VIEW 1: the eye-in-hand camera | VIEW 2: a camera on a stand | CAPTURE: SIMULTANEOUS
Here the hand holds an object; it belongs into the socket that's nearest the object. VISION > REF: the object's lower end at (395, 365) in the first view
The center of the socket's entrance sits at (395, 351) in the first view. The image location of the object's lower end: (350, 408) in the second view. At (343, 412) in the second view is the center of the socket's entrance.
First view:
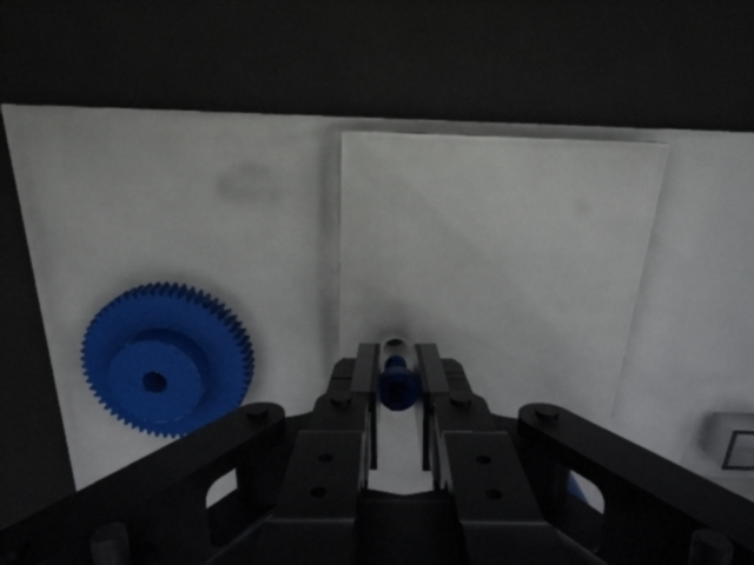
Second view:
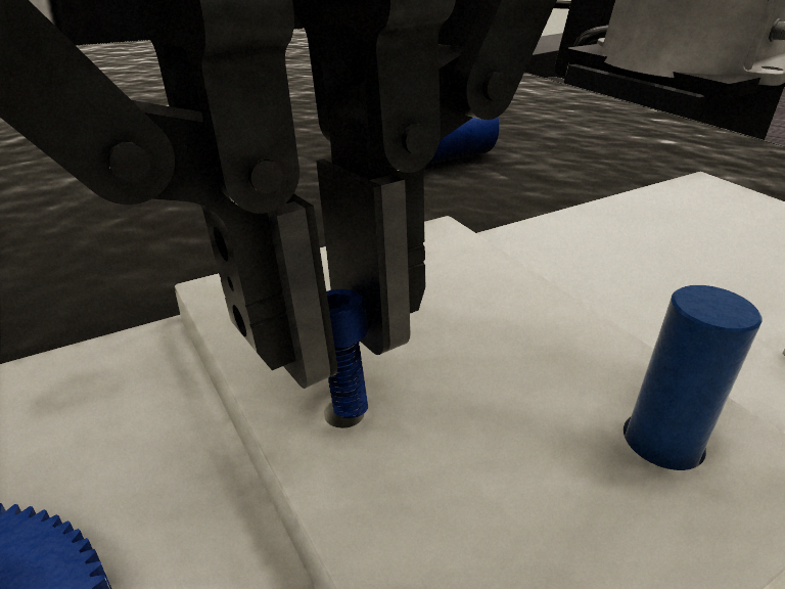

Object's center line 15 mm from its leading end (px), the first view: (396, 379)
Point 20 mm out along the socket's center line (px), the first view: (398, 379)
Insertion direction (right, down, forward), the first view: [-0.01, -0.32, 0.95]
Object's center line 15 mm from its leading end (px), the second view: (341, 349)
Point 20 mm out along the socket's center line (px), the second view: (341, 343)
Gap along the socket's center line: 4.3 mm
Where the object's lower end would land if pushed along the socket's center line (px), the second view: (351, 422)
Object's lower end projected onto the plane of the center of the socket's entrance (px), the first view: (394, 360)
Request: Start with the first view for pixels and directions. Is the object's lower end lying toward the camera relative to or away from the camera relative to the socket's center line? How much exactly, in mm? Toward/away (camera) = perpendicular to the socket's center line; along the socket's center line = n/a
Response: 3.6 mm away
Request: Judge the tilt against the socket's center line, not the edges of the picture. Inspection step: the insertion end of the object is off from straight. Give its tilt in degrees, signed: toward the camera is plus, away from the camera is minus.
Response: -11°
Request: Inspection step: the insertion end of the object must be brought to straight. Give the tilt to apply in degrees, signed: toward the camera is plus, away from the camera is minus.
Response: 11°
